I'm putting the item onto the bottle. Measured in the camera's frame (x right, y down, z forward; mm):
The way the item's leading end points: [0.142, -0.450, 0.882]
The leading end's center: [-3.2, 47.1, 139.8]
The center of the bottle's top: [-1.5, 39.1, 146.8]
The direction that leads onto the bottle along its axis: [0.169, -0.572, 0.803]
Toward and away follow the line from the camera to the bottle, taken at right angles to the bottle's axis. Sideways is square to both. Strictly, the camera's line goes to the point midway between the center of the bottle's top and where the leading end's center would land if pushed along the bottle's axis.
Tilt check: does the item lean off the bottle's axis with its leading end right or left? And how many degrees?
0°

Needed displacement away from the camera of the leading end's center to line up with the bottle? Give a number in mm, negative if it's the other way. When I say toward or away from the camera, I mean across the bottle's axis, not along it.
-2

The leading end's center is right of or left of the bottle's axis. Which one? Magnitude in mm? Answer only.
0 mm

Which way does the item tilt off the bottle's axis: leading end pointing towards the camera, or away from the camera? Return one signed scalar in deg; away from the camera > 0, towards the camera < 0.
8
